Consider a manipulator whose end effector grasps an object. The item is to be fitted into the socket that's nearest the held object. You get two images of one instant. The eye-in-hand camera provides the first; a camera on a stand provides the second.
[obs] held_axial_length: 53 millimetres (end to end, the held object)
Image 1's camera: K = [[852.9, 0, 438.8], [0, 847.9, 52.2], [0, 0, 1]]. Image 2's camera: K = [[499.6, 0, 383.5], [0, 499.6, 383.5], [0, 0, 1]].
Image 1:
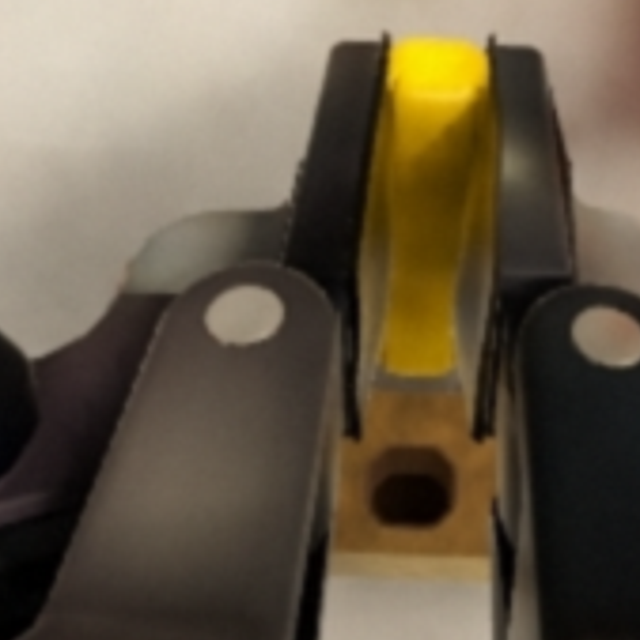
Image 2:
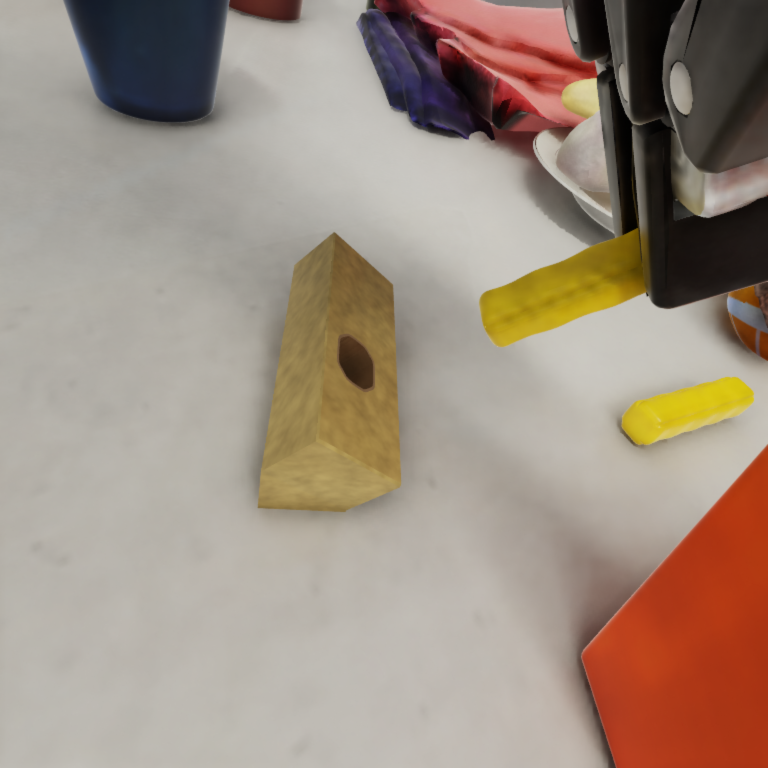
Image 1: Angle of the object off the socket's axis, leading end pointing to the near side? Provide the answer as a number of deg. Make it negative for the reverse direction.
10.9
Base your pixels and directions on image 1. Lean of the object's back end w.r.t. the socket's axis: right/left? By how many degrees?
0.0 degrees
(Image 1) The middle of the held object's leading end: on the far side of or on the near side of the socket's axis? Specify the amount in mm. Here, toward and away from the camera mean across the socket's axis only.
far side, 9.9 mm
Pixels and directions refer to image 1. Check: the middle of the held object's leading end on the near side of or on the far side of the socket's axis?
far side
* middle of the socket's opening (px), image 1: (410, 485)
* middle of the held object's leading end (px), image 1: (418, 350)
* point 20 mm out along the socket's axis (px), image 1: (413, 444)
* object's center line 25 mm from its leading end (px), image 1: (425, 233)
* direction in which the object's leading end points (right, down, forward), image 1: [-0.05, 0.80, 0.60]
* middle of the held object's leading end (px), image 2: (485, 323)
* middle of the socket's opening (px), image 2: (356, 362)
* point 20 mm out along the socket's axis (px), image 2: (422, 320)
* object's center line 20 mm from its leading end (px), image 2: (577, 286)
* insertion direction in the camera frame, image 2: [-0.75, 0.43, 0.50]
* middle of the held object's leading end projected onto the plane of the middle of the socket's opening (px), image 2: (384, 381)
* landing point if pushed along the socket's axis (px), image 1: (413, 422)
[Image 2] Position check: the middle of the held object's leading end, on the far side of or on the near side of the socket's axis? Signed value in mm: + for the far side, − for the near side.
6.4
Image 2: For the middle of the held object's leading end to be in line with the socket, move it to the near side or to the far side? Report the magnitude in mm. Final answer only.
near side, 6.4 mm
